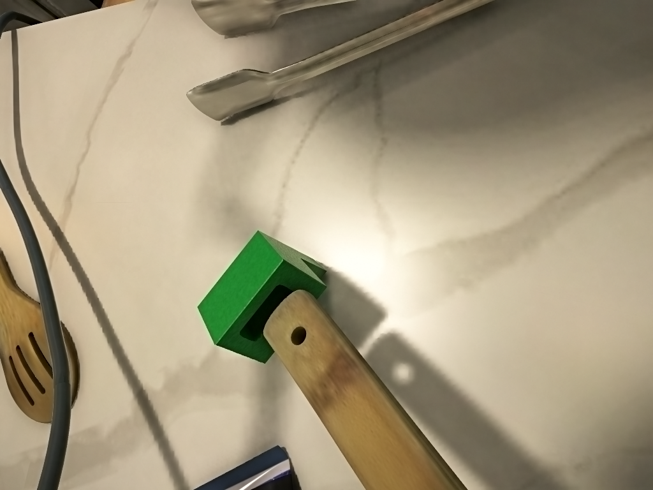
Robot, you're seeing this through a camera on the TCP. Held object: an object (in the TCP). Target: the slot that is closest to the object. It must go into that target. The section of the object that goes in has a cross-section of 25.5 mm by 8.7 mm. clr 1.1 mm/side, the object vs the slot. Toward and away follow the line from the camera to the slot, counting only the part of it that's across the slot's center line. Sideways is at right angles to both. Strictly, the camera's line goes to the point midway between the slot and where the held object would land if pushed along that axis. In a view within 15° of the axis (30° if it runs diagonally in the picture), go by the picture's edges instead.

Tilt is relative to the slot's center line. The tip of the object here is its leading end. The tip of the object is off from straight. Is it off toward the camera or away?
toward

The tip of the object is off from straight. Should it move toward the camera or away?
away

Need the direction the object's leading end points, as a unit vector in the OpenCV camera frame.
[-0.52, -0.51, 0.69]

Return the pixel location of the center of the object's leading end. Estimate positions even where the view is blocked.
[282, 308]

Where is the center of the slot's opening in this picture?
[267, 313]

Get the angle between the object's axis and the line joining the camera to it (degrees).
49°

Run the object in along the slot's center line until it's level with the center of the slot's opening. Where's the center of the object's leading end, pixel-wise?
[280, 305]

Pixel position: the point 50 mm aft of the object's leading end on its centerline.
[348, 398]
